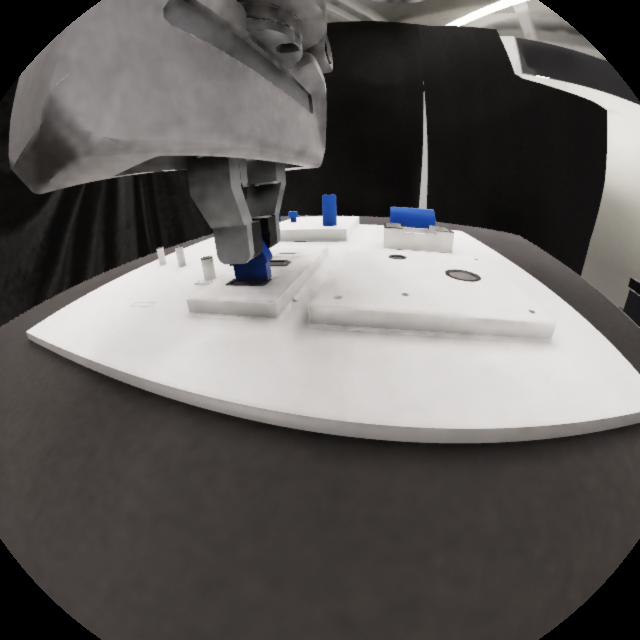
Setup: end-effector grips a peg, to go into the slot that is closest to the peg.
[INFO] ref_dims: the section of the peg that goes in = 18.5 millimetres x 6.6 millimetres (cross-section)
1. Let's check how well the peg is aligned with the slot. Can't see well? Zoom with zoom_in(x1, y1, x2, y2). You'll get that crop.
zoom_in(210, 220, 310, 320)
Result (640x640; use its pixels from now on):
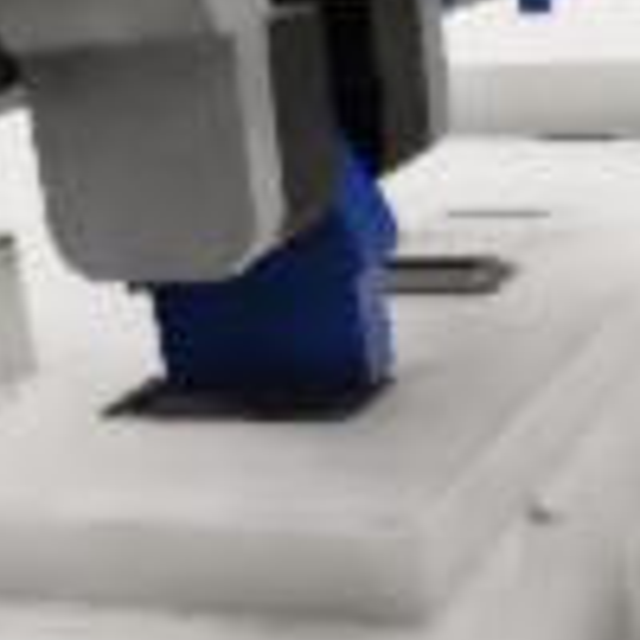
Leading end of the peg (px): [281, 379]
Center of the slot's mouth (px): [244, 395]
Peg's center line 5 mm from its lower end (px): [271, 323]
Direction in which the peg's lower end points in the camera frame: [0.08, 0.88, 0.46]
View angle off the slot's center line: 73°
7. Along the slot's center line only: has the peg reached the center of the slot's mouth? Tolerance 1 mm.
Yes
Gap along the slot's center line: 0.8 mm
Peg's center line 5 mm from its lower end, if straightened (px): [273, 323]
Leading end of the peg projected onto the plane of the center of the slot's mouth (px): [282, 388]
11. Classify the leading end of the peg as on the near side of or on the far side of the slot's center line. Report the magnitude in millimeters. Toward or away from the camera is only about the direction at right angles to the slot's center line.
Far side, 0.3 mm
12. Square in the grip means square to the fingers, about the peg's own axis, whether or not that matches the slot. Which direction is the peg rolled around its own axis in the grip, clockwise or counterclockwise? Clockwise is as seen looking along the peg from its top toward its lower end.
Counterclockwise
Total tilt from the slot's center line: 2°
